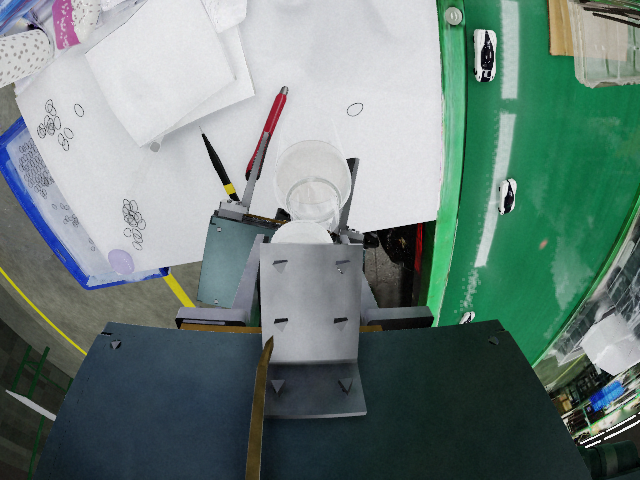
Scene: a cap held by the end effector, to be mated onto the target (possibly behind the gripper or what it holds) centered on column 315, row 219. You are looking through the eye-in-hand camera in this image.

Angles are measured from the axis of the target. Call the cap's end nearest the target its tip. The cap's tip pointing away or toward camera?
away
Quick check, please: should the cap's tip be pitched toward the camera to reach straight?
Yes
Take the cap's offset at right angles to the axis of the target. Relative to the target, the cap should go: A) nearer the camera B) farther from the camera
A
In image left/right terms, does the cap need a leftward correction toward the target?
No
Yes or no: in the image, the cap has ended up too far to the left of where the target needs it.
Yes
